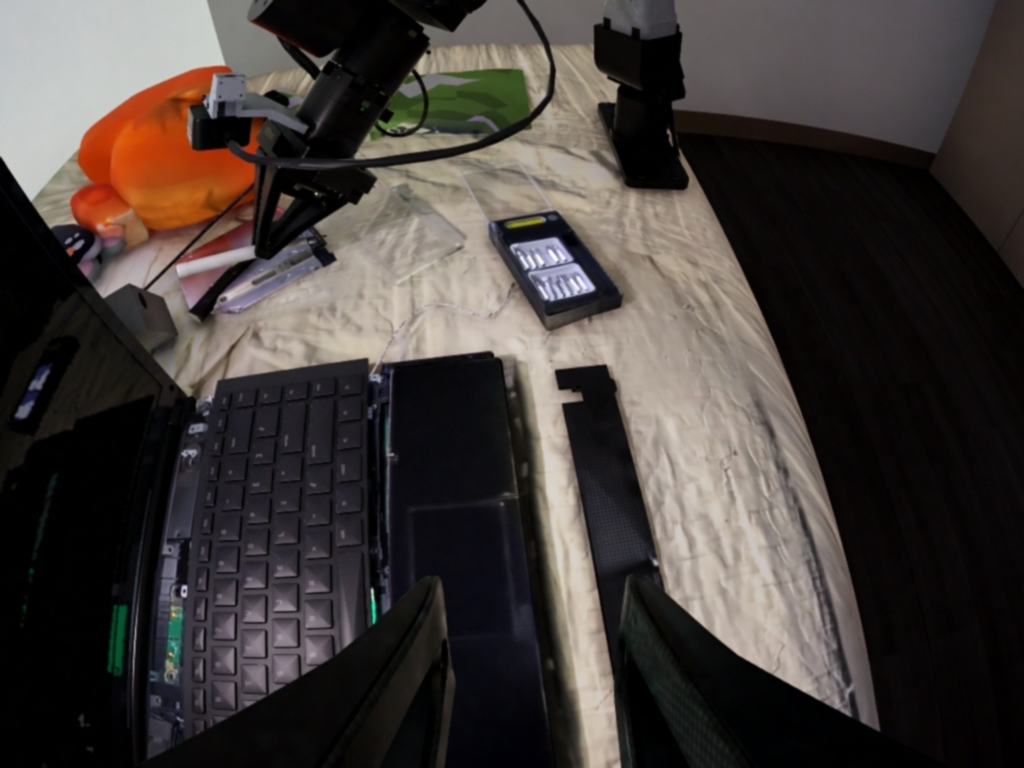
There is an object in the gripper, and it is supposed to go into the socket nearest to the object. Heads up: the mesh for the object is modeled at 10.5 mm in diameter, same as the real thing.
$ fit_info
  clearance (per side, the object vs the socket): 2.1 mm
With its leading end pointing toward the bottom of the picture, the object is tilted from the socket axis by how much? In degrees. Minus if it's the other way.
-12
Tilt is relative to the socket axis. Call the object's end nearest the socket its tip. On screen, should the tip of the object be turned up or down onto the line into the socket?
down
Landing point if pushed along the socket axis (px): (138, 292)
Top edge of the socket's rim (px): (138, 292)
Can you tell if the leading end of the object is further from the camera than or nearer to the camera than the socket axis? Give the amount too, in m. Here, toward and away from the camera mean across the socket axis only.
Can't tell exactly from this view: somewhere between 0.0070 m nearer and 0.0060 m further. I'd look again from closer, or from another side.
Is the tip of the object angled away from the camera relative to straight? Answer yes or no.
no
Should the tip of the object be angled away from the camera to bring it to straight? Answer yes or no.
yes
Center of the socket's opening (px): (142, 300)
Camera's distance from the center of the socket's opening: 43.7 cm
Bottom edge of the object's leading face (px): (178, 278)
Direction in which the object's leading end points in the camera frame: [-0.79, 0.29, -0.54]
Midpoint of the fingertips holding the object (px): (260, 251)
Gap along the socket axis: 0.0356 m
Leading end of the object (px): (177, 271)
